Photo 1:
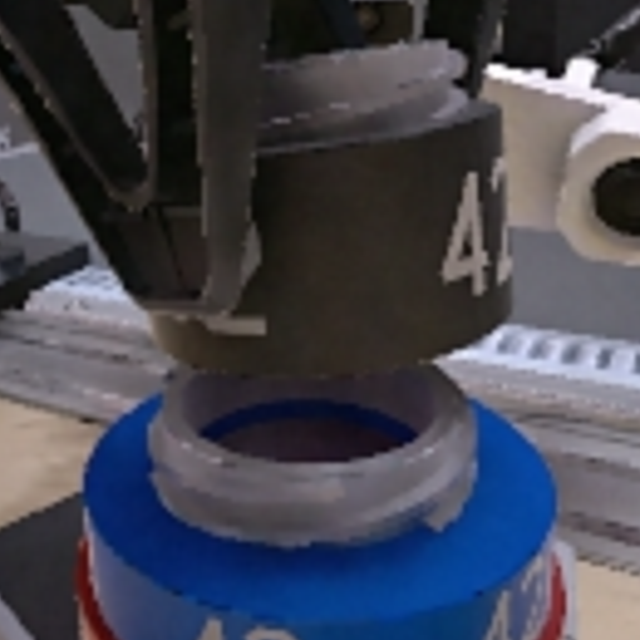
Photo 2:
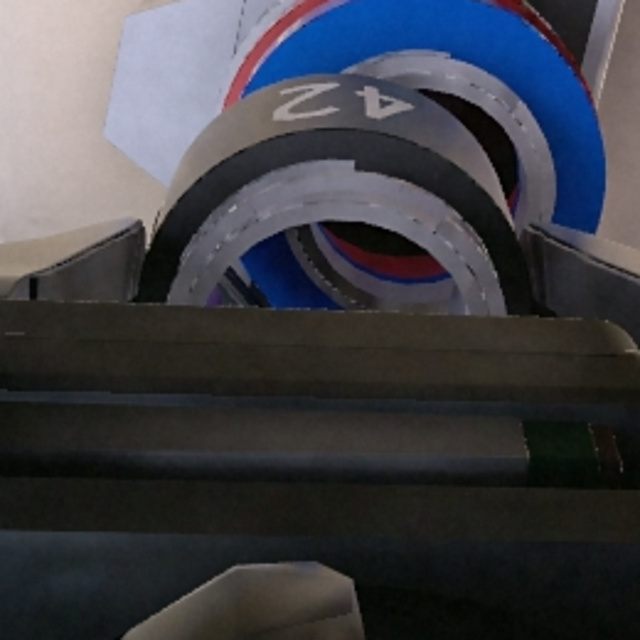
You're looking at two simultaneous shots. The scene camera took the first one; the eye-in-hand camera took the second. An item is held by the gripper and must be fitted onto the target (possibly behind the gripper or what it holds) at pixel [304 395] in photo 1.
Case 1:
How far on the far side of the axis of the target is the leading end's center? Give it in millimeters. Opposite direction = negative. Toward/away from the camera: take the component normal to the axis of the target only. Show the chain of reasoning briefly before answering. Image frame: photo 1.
Photo 1: leading end at (324,309), target at (304,395)
Photo 2: leading end at (335,239), target at (417,198)
Let g be the gap along the axis, d the offset away from photo 1's camera, and s the offset to the right in photo 1
s ≈ 3.0 mm
In photo 1 it looks 12.0 mm out along the axis: 0.89 g + 0.45 d - 0.01 s = 12.0
In photo 2 it looks -12.6 mm across the axis (right is positive): -0.93 d - 0.37 s = -12.6
Solving: g = 7.3 mm, d = 12.4 mm
=> 12.4
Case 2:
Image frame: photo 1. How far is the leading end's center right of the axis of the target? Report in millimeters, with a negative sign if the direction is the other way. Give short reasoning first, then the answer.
Leading end at (324,309), target at (304,395)
Gap along the axis ≈ 7.2 mm
Pushed straight on, it lands at (325,356)
Its miss has a component of 22.1 px right
Scale that way ≈ 7.36 px/mm
Offset = 22.1 / 7.36 = 3.0 mm
=> 3.0
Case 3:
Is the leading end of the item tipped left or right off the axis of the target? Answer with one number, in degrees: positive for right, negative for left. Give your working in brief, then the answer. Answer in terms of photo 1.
Leading end at (324,309)
30 mm back along its center line: (300,98)
If it were straight, that would be at (319,97)
The difference has a component of 18.4 px left
At about 7.56 px/mm, that's 18.4 / 7.56 = 2.4 mm
Its back end leans asin(2.4 / 30) = 5° that way, so its leading end points right
=> 5
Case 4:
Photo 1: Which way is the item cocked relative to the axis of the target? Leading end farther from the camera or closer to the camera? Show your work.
If it were straight, the item would be seen about 69° from end-on
It's seen about 71° from end-on
Its back end leans 71 - 69 = 2° farther from the camera, so its leading end points closer to the camera
=> Closer
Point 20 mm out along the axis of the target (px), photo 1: (299,248)
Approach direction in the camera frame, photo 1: [0.07, 0.97, 0.25]
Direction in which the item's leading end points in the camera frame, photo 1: [0.14, 0.97, 0.20]
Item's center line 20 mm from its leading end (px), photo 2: (336,296)
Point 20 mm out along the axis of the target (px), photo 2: (424,237)
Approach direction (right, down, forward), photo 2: [-0.05, -0.21, 0.98]
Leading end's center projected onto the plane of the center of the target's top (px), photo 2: (336,225)
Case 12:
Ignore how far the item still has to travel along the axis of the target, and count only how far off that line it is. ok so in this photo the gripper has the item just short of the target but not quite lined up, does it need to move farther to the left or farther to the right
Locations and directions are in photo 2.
farther to the right
